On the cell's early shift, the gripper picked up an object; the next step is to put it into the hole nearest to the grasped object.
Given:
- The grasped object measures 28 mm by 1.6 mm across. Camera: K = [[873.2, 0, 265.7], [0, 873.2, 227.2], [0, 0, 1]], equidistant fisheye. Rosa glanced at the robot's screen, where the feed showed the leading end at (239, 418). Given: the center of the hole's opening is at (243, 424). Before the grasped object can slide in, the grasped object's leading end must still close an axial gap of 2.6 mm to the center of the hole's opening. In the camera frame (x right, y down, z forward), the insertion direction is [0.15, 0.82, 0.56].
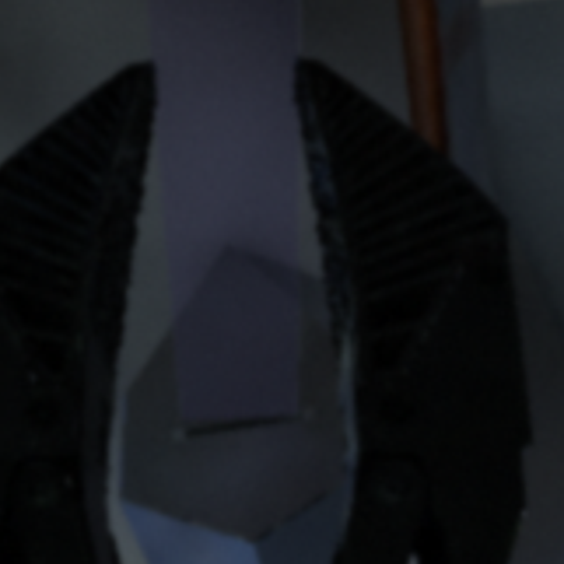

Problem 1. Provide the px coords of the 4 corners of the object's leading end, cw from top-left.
(182, 419), (296, 413), (297, 418), (182, 423)
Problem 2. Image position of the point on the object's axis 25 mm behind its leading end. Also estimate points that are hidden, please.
(236, 337)
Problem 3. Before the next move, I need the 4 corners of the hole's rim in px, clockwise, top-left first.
(184, 429), (301, 410), (303, 419), (184, 438)
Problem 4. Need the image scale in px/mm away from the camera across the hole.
2.9
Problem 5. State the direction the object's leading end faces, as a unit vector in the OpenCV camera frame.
[0.01, 0.86, 0.50]
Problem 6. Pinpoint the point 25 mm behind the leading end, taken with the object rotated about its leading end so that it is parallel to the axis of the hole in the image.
(220, 343)
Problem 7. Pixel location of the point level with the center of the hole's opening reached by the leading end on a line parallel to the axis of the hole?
(241, 426)
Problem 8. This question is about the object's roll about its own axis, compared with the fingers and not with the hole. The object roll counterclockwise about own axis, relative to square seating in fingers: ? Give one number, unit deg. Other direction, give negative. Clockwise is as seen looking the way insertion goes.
3.0
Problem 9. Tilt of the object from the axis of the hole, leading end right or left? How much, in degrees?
8.8° left
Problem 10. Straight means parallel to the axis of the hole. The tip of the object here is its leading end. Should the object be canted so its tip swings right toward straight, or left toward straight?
Right
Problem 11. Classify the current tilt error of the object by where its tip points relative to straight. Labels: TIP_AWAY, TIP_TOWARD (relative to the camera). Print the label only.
TIP_TOWARD
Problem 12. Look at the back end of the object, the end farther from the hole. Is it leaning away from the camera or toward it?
Away
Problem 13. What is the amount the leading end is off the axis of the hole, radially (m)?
0.0006
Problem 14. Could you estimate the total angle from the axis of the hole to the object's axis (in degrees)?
9.1
